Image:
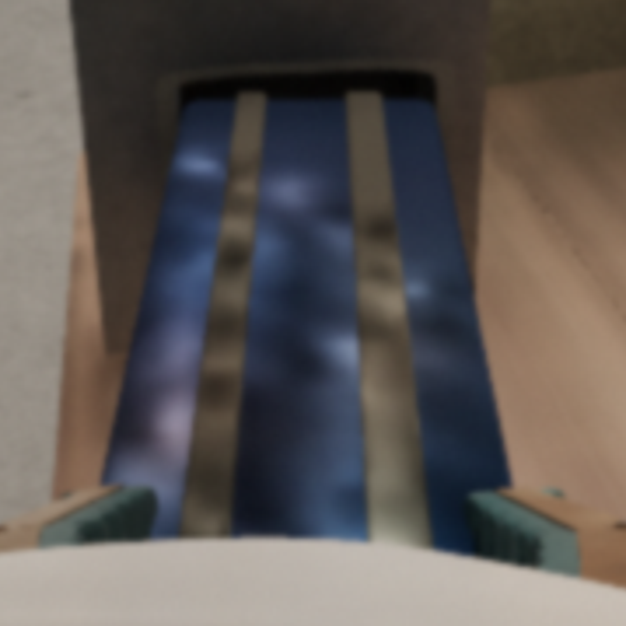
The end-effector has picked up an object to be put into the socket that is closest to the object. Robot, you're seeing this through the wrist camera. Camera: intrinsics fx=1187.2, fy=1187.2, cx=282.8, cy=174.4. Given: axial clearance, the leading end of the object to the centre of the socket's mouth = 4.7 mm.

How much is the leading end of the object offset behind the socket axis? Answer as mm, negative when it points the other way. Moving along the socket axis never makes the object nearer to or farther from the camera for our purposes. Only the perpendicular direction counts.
0.2
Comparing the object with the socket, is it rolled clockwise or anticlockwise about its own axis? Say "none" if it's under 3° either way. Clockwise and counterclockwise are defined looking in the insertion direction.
none
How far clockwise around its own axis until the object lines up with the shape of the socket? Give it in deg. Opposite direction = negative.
0
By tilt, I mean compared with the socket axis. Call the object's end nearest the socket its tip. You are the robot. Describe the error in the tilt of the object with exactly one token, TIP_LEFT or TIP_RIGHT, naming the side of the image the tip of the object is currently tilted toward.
TIP_RIGHT
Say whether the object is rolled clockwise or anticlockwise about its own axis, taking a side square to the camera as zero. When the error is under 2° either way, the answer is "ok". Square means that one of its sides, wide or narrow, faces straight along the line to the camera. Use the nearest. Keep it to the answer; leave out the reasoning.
ok
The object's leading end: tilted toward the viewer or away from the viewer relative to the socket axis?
Toward
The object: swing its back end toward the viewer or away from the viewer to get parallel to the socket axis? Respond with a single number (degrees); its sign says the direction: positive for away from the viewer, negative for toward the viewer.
-3
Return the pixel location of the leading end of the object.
[309, 155]
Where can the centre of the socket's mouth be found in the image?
[307, 146]
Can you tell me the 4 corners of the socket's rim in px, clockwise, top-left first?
[174, 78], [437, 66], [432, 210], [183, 222]
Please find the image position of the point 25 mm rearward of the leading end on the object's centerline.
[308, 210]
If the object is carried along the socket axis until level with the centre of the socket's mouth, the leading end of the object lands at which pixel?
[307, 147]
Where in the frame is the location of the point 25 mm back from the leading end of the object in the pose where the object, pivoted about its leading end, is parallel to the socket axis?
[319, 202]
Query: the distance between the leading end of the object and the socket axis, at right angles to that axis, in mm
0.2 mm
